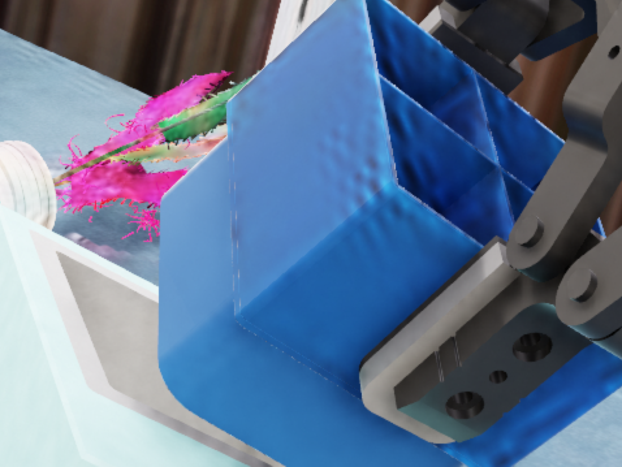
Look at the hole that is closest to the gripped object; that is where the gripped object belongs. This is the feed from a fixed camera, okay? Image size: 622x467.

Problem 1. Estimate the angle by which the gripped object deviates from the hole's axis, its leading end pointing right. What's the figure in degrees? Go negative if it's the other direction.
-14
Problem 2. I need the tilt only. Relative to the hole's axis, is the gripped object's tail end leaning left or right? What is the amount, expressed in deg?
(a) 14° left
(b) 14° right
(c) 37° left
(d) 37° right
b
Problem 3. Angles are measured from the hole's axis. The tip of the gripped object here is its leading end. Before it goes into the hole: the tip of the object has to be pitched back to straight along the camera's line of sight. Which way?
Toward the lens
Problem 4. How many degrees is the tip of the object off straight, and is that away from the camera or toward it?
18°, away from the camera
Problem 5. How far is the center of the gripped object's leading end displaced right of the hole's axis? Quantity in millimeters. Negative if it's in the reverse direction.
6.9
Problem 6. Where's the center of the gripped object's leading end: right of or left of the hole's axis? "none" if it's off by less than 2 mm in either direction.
Right
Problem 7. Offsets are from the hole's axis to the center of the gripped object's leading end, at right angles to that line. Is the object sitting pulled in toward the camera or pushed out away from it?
Pulled in toward the camera, 13.4 mm.
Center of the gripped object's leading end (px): (277, 351)
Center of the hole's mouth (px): (215, 380)
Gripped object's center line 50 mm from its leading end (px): (461, 197)
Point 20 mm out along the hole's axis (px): (270, 300)
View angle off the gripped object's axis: 61°
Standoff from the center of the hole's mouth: 15.2 mm
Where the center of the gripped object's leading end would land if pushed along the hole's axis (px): (234, 414)
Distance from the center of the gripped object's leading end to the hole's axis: 15.0 mm
